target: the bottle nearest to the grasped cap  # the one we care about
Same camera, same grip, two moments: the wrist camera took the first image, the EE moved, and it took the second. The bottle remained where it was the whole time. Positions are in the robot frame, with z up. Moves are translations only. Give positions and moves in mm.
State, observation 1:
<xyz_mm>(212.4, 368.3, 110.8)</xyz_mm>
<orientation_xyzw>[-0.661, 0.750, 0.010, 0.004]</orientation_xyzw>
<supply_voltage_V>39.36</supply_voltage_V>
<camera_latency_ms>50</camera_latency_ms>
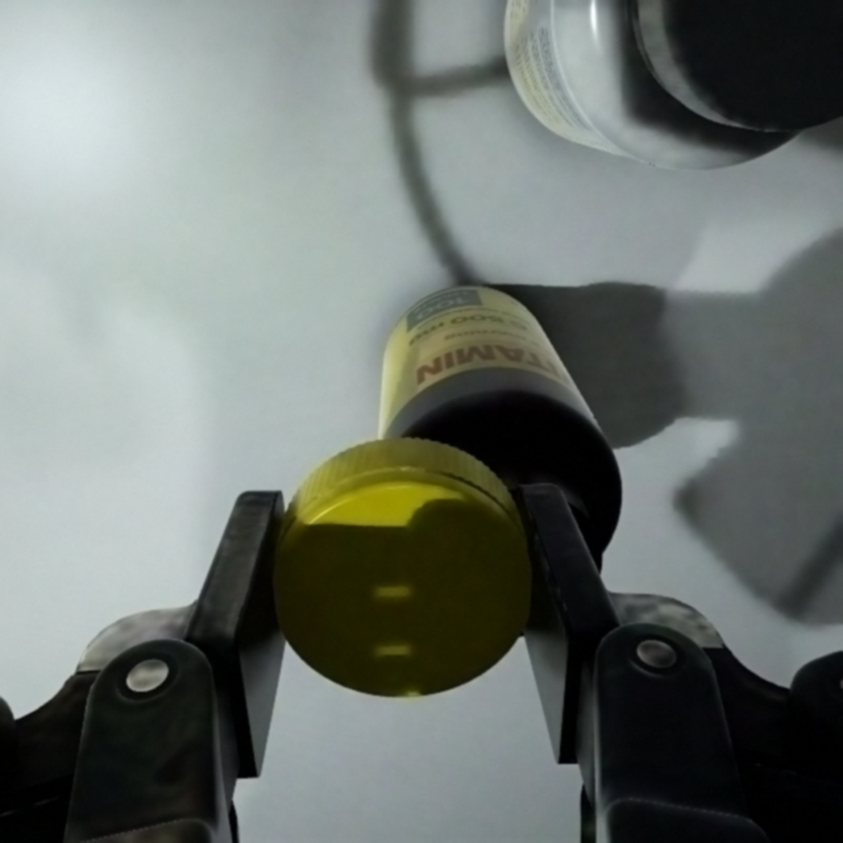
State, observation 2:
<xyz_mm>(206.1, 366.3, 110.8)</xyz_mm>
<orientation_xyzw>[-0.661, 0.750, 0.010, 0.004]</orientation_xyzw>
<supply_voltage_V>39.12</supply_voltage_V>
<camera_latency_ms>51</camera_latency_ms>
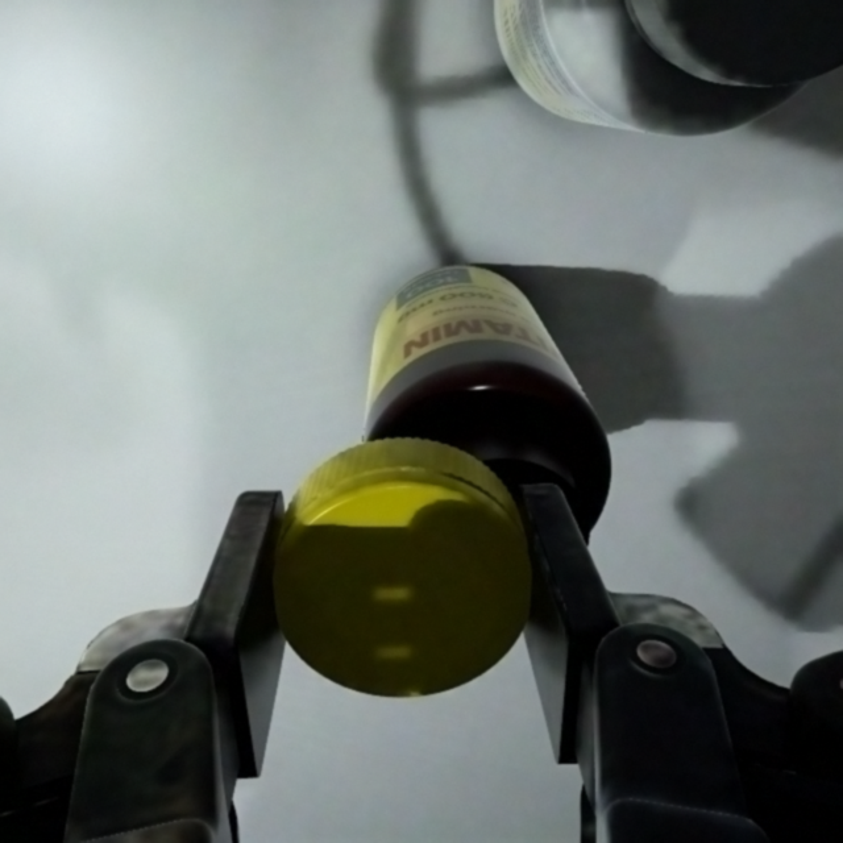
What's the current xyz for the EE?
(206.1, 366.3, 110.8)
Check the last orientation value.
[-0.661, 0.750, 0.010, 0.004]
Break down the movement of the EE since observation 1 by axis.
(-6.3, -2.0, 0.0)
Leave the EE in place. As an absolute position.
(206.1, 366.3, 110.8)
